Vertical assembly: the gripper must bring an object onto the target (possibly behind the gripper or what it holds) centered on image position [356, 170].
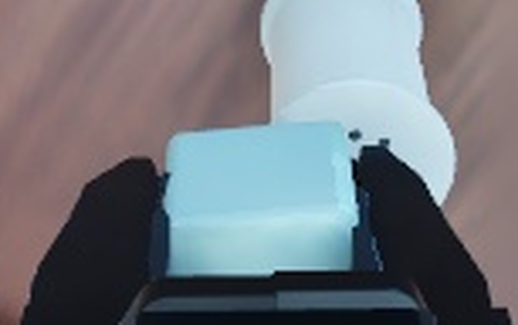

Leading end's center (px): (263, 196)
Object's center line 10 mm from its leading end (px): (264, 234)
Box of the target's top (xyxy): [257, 82, 456, 251]
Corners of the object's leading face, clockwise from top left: (166, 129), (343, 113), (354, 258), (188, 273)
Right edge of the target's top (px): (456, 164)
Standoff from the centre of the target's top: 7 mm
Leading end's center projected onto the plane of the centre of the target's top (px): (263, 171)
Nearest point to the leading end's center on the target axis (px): (359, 194)
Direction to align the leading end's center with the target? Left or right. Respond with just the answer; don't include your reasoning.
Right
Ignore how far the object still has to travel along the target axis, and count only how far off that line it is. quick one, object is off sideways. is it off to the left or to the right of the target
to the left
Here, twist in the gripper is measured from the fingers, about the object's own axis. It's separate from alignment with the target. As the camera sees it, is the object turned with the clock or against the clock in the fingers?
against
